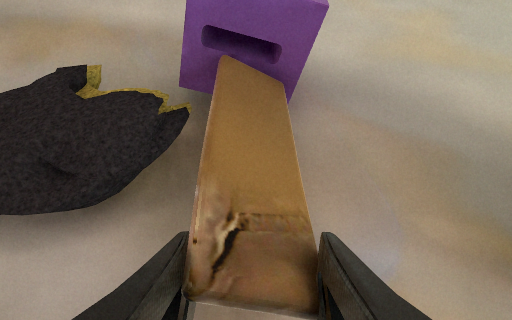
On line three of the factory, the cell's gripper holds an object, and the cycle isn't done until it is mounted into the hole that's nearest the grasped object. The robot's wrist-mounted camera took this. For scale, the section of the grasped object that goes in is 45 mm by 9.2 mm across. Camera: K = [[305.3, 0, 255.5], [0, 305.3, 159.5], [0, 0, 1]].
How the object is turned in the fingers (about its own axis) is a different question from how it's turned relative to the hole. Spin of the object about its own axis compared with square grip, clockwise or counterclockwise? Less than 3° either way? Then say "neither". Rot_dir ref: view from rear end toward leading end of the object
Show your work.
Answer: Across its leading end, its midline runs from (220, 58) to (280, 87)
Square in the fingers, that would run from (217, 73) to (285, 72)
So it's rolled about 28° clockwise
Final answer: Clockwise

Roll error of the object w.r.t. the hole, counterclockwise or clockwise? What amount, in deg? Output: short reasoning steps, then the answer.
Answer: Across its leading end, its midline runs from (220, 58) to (280, 87)
Matched to the hole, that would run from (218, 65) to (284, 81)
So it's rolled about 13° clockwise
Final answer: Clockwise, 13°

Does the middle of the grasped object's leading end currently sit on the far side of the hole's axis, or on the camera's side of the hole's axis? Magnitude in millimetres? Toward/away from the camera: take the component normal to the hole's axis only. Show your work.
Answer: Leading end at (251, 73), hole at (241, 45)
Gap along the axis ≈ 5.0 mm
Pushed straight in, it lands at (252, 69)
Its miss has a component of 22.6 px away from the camera
Scale that way ≈ 1.46 px/mm
Offset = 22.6 / 1.46 = 15.5 mm
Final answer: Far side, 15.5 mm

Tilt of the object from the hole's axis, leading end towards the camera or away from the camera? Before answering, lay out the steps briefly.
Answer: Leading end at (251, 73)
50 mm back along its center line: (253, 116)
If it were straight, that would be at (248, 124)
The difference has a component of 8.1 px towards the camera
At about 1.48 px/mm, that's 8.1 / 1.48 = 5.5 mm
Its rear end leans asin(5.5 / 50) = 6° that way, so its leading end points away from the camera
Final answer: Away

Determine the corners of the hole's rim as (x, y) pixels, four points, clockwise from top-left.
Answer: (202, 23), (284, 45), (277, 65), (199, 45)

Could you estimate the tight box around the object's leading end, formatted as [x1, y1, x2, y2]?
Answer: [219, 53, 282, 91]

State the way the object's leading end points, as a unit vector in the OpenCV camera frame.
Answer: [-0.03, -0.66, 0.75]

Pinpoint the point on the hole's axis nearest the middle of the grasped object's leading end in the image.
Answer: (241, 49)

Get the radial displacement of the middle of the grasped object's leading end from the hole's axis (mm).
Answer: 17.4 mm
